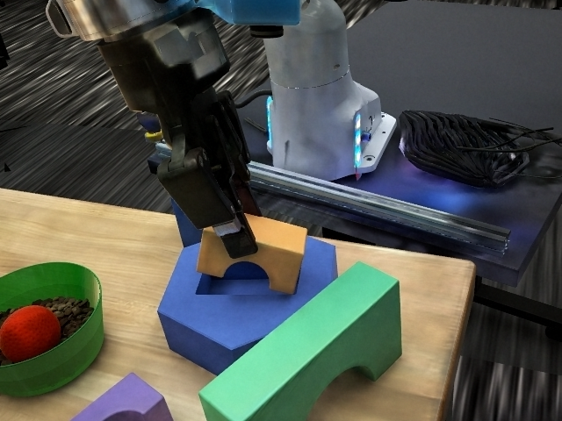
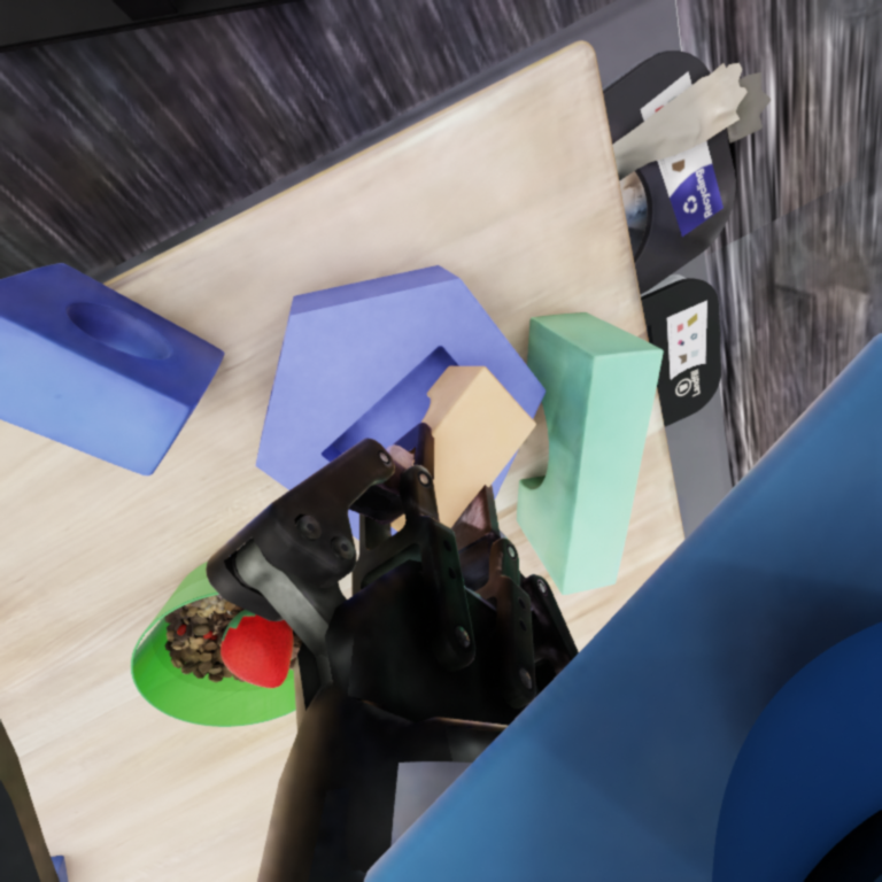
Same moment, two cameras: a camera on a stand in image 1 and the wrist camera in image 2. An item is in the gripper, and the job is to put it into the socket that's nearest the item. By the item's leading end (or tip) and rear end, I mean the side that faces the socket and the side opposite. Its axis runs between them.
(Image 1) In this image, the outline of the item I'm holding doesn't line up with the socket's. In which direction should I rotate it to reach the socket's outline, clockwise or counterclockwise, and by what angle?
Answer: Clockwise, 2°.

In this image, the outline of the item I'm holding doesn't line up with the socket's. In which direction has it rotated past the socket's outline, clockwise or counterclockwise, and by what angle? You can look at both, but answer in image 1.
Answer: Counterclockwise, 2°.

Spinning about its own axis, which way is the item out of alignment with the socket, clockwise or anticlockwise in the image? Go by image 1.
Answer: It's out anticlockwise.

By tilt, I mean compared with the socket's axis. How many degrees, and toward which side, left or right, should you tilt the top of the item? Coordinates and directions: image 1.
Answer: 21 degrees, left

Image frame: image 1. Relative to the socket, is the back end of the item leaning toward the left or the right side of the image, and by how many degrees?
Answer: Toward the right side, 21 degrees

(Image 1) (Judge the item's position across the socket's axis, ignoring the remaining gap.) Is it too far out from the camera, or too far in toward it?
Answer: Too far in toward the camera, 9.3 mm.

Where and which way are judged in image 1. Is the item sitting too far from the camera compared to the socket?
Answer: No

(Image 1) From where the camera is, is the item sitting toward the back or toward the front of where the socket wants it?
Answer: front
